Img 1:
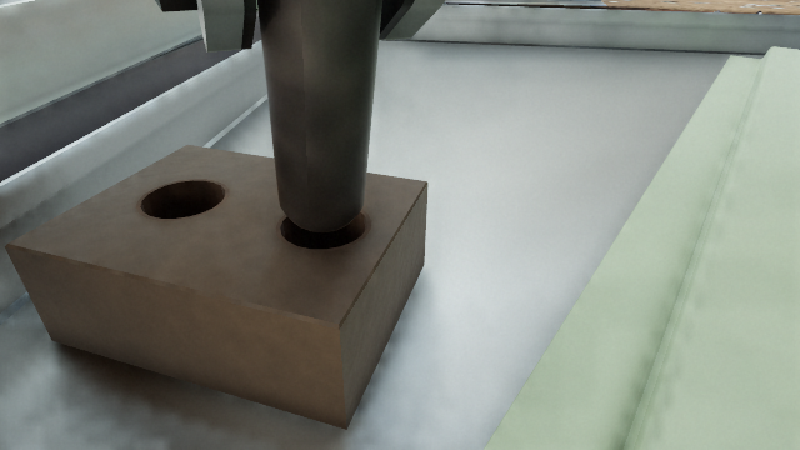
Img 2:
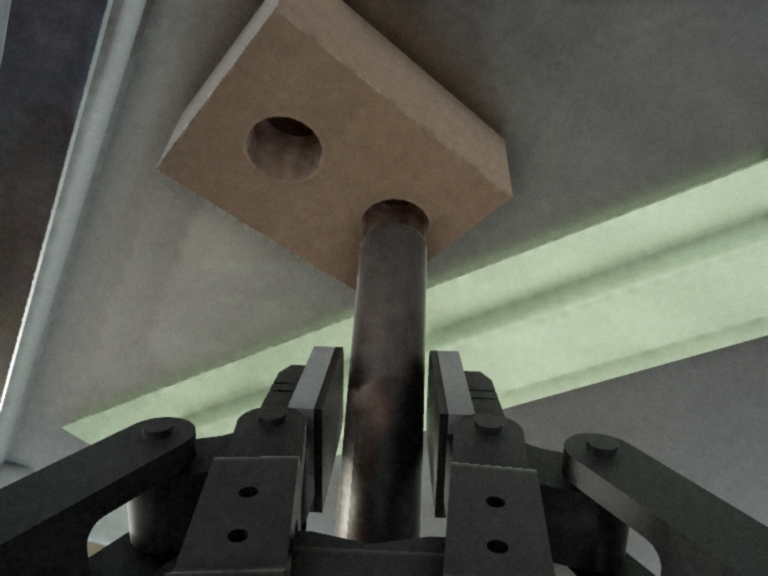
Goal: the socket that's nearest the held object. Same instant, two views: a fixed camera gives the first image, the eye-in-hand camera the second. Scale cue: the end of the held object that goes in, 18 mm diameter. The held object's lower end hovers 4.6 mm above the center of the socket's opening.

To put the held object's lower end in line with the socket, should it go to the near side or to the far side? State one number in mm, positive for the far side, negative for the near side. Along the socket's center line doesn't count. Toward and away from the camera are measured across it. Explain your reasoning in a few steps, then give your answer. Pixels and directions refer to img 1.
Img 1: leading end at (322, 206), socket at (324, 224)
Img 2: leading end at (393, 237), socket at (395, 226)
Let g be the gap along the axis, d the offset away from img 1's camera, and s the offset to the right in img 1
s ≈ -0.1 mm
In img 1 it looks 3.9 mm out along the axis: 0.85 g + 0.52 d = 3.9
In img 2 it looks 3.0 mm out along the axis: 0.65 g - 0.74 d + 0.15 s = 3.0
Solving: g = 4.6 mm, d = 0.0 mm
Answer: 0.0

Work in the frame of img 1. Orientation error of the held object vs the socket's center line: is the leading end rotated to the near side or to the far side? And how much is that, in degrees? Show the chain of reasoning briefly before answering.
If it were straight, the held object would be seen about 61° from end-on
It's seen about 44° from end-on
Its rear end leans 61 - 44 = 17° to the near side, so its leading end points to the far side
Answer: far side, 17°

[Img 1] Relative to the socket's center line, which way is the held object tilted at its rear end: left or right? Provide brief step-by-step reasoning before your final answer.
Leading end at (322, 206)
30 mm back along its center line: (321, 83)
If it were straight, that would be at (310, 64)
The difference has a component of 9.2 px right
At about 5.72 px/mm, that's 9.2 / 5.72 = 1.6 mm
Its rear end leans asin(1.6 / 30) = 3° that way, so its leading end points left
Answer: right
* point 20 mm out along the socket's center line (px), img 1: (317, 139)
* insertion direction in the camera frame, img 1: [-0.01, 0.85, 0.53]
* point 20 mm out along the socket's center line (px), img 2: (392, 277)
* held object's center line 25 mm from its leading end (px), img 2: (389, 321)
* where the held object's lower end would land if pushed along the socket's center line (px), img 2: (394, 226)
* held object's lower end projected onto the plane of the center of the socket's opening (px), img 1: (323, 224)

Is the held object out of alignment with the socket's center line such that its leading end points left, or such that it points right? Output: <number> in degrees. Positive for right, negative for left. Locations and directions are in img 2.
0
